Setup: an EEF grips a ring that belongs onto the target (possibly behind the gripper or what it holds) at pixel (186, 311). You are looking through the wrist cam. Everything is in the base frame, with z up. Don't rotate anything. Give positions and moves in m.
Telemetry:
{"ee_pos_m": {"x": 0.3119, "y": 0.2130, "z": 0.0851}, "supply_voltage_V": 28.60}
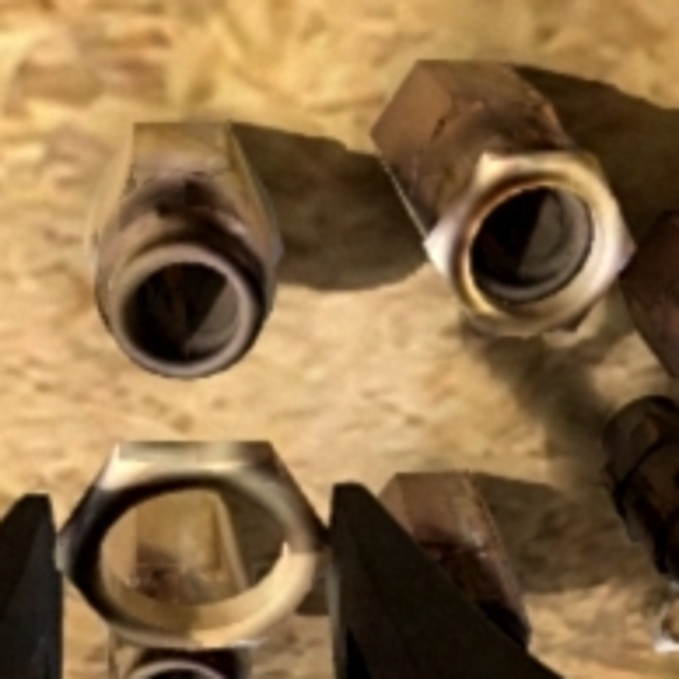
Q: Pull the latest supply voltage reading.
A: 28.60 V
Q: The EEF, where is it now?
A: {"x": 0.3119, "y": 0.2130, "z": 0.0851}
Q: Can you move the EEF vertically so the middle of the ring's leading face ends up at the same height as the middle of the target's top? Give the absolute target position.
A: {"x": 0.3119, "y": 0.2130, "z": 0.0440}
